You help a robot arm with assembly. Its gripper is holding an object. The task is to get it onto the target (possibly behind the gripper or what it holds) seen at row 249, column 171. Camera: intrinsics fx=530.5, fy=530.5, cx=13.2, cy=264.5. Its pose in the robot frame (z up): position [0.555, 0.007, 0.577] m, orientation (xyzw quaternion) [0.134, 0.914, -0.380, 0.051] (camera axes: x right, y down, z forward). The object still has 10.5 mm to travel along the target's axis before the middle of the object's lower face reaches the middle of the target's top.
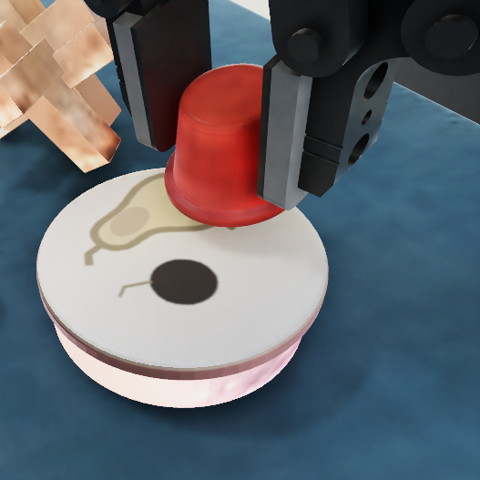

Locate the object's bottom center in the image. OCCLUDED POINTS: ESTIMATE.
(232, 175)

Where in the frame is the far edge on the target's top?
(182, 164)

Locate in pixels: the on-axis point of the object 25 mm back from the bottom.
(231, 98)

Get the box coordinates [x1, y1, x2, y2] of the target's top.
[36, 165, 329, 367]

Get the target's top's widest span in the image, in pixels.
293 px

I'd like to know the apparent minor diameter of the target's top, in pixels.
202 px

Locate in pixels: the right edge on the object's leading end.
(307, 172)

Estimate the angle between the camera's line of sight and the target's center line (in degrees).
45°

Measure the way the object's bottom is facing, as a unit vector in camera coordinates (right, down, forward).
[0.33, 0.55, 0.77]

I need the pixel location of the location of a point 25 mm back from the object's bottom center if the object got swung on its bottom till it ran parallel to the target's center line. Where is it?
(243, 86)

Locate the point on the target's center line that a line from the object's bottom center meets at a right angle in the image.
(172, 219)

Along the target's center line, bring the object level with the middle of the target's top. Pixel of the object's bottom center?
(228, 206)

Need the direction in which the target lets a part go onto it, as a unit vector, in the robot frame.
[0.00, 0.00, -1.00]

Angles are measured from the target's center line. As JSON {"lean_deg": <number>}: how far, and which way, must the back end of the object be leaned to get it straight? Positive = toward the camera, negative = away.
{"lean_deg": -10}

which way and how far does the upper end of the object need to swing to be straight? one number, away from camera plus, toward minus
+10°

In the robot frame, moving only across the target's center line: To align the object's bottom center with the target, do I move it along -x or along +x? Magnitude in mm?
+x, 20 mm

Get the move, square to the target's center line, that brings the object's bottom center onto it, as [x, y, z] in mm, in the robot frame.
[20.0, 8.9, 0.0]

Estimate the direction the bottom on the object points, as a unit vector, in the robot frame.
[-0.16, -0.10, -0.98]

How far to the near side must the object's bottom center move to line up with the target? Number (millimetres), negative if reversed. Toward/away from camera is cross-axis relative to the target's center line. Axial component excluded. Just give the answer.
17

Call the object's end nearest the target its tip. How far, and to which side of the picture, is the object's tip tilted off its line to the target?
6° to the right
